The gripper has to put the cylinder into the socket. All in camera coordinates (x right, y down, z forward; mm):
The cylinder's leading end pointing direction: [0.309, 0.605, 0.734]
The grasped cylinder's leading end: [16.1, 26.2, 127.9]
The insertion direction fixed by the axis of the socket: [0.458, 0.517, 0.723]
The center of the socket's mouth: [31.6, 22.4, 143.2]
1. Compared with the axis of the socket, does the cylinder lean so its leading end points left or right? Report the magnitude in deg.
left, 9 deg

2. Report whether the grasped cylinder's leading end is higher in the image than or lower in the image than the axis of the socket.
lower

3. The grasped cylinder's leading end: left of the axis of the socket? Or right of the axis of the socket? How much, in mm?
left, 9.1 mm

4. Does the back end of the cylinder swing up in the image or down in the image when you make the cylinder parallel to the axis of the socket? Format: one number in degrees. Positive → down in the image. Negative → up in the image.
4
